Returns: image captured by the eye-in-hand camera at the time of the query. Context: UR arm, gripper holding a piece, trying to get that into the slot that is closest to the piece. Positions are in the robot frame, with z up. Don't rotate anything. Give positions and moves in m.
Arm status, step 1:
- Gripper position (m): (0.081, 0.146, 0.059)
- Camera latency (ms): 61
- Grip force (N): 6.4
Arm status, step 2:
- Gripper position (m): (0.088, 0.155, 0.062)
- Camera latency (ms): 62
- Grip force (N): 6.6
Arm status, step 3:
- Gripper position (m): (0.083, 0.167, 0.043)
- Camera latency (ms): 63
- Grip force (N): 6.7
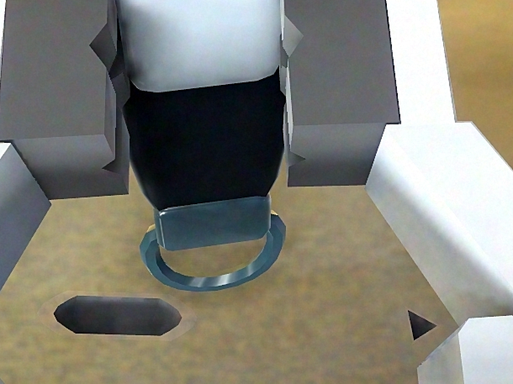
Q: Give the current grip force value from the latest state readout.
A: 6.7 N

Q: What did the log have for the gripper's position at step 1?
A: (0.081, 0.146, 0.059)
